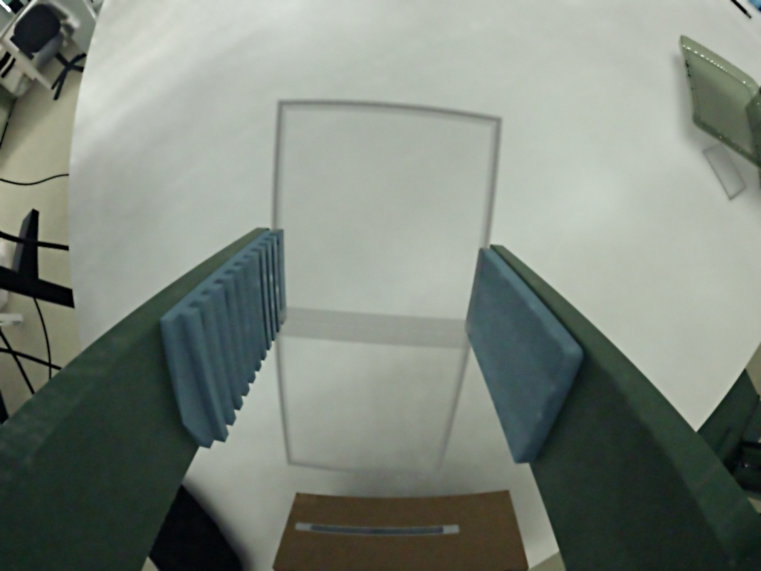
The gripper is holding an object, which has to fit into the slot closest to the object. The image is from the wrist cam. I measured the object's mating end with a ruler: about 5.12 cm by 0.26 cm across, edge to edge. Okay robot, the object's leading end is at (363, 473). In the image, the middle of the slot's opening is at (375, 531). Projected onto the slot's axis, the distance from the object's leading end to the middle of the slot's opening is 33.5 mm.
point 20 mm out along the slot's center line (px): (371, 503)
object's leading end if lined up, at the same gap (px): (367, 479)
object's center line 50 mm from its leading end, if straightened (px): (345, 340)
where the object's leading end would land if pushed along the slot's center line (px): (371, 525)
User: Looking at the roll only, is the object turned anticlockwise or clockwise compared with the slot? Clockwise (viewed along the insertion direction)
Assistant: anticlockwise
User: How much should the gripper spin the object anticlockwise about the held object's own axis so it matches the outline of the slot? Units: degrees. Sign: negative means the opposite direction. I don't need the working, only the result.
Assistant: -2
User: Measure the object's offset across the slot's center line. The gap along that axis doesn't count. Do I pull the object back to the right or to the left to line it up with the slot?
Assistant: right
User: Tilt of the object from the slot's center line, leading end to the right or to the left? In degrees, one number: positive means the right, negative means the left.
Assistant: -8
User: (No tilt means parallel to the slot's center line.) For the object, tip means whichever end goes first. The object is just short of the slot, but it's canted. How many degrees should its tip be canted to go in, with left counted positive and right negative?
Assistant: -8°
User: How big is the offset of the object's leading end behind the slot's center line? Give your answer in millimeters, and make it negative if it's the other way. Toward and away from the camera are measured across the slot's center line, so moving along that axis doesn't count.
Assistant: +3.0
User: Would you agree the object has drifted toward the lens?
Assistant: No
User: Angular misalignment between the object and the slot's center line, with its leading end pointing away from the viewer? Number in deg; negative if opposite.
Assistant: +1
